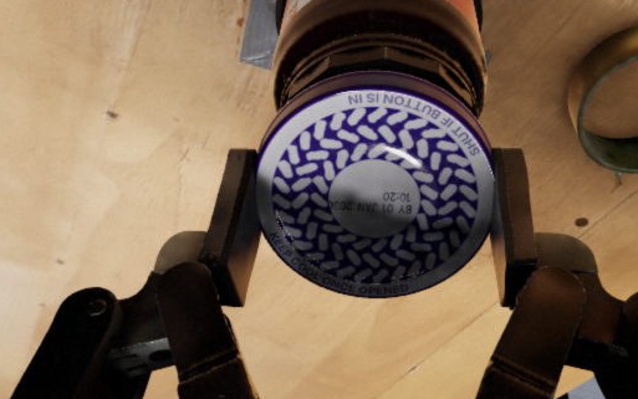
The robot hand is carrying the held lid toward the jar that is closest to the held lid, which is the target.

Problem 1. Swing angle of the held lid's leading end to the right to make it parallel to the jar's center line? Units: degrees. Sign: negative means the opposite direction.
-1
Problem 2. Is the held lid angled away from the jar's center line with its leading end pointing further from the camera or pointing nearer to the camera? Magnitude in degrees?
16° further
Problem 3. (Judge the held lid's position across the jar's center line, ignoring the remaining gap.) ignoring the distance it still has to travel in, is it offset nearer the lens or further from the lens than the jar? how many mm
nearer the lens, 0.8 mm
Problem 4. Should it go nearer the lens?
No
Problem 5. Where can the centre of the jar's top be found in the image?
[377, 142]
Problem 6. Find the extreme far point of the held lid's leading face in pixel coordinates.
[373, 280]
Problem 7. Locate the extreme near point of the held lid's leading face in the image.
[377, 69]
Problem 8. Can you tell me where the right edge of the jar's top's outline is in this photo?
[478, 144]
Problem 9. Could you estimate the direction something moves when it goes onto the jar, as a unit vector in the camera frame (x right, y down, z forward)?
[0.03, -0.67, 0.74]
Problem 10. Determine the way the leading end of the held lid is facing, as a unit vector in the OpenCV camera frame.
[0.04, -0.45, 0.89]
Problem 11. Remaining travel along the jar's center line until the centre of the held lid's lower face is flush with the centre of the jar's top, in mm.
18.3 mm
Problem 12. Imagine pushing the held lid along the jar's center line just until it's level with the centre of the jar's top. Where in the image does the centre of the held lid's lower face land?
[375, 140]
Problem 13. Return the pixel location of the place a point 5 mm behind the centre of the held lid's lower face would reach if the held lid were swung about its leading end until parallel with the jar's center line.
[374, 197]
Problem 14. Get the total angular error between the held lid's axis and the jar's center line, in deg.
16
